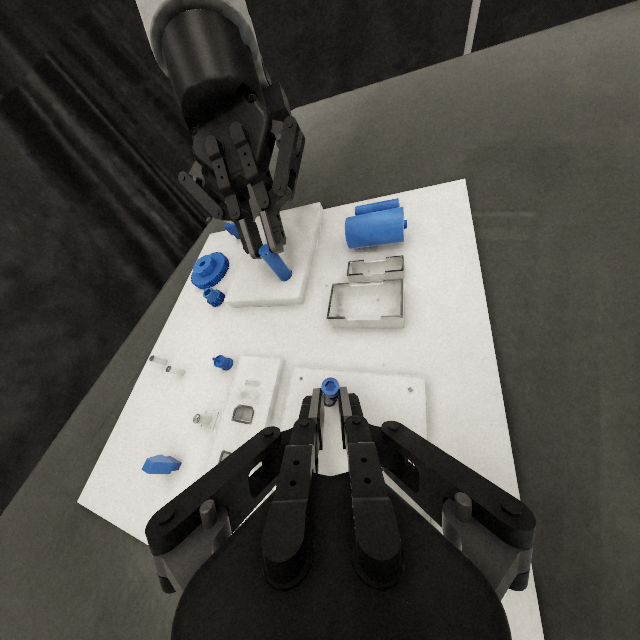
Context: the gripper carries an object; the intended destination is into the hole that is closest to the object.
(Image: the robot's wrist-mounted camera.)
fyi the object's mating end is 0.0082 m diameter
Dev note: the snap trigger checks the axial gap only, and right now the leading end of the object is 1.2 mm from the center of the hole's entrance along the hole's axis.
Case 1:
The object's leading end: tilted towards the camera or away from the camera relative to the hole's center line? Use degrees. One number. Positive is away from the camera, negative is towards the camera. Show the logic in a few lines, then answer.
Leading end at [333, 395]
20 mm back along its center line: [331, 389]
If it were straight, that would be at [325, 391]
The difference has a component of 3.7 px towards the camera
At about 1.29 px/mm, that's 3.7 / 1.29 = 2.9 mm
Its rear end leans asin(2.9 / 20) = 8° that way, so its leading end points away from the camera
=> 8
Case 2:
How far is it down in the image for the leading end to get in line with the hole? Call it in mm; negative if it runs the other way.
3.6
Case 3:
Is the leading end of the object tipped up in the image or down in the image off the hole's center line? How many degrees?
down, 9 deg
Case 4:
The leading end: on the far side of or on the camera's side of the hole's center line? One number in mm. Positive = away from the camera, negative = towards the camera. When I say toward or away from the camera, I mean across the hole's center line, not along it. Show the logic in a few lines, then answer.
Leading end at [333, 395], hole at [329, 398]
Gap along the axis ≈ 1.2 mm
Pushed straight in, it lands at [334, 396]
Its miss has a component of 3.4 px towards the camera
Scale that way ≈ 1.18 px/mm
Offset = 3.4 / 1.18 = 2.9 mm
=> -2.9
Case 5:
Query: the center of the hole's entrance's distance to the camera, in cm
19.0 cm
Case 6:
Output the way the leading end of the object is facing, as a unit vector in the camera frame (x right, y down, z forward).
[0.15, 0.53, 0.83]
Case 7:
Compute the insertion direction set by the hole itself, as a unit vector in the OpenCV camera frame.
[0.35, 0.44, 0.83]
